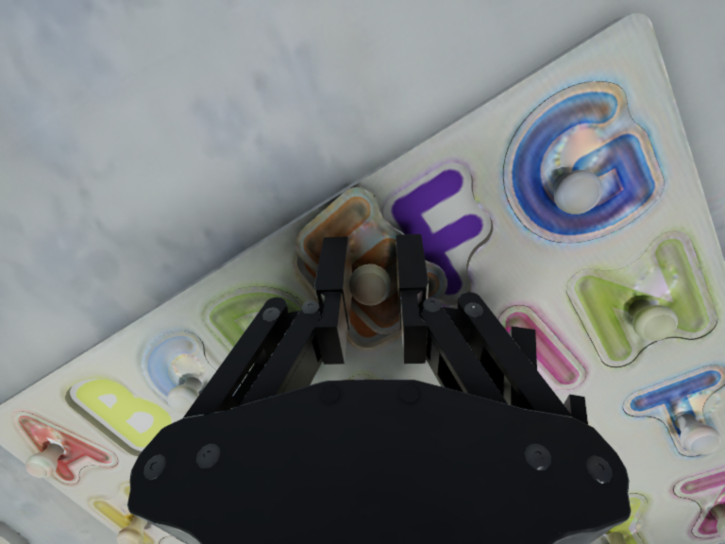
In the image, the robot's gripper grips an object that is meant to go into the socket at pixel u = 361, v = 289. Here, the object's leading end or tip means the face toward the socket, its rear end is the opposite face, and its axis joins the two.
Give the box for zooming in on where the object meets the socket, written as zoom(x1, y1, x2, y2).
zoom(250, 20, 600, 370)
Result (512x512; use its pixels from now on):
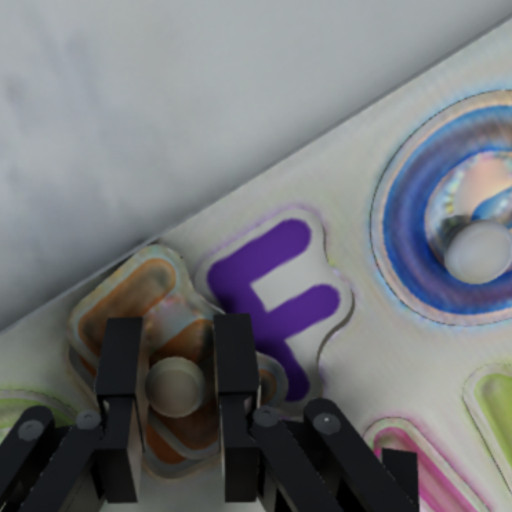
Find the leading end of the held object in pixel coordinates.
(178, 354)
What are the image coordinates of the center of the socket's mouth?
(162, 394)
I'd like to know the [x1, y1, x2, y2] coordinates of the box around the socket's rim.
[52, 282, 268, 489]
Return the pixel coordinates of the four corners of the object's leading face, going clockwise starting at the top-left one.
(56, 324), (158, 228), (298, 384), (195, 465)
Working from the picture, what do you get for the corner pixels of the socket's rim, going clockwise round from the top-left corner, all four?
(52, 353), (160, 282), (268, 434), (164, 489)
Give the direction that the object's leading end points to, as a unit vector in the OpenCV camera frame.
[0.06, -0.32, 0.95]
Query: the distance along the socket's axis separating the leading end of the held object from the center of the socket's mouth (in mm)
7.2
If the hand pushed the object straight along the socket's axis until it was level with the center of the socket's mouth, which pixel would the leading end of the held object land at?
(179, 341)
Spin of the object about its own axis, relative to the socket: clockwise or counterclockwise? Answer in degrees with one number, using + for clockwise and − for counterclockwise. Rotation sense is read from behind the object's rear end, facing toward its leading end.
-8
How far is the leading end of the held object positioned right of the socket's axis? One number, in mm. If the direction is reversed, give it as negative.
2.3
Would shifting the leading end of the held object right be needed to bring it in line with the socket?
No
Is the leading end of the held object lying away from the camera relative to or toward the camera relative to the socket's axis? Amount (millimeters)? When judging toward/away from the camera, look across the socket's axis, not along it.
14.4 mm toward
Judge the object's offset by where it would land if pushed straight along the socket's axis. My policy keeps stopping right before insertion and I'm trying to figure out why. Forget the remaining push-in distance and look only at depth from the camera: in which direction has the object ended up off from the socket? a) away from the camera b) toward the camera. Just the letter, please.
b
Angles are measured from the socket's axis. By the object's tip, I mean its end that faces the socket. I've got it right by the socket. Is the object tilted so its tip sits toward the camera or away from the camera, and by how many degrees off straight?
Tip away from the camera, 7°
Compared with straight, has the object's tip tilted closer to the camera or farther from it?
Farther from the camera.
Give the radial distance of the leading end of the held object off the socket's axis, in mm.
14.6
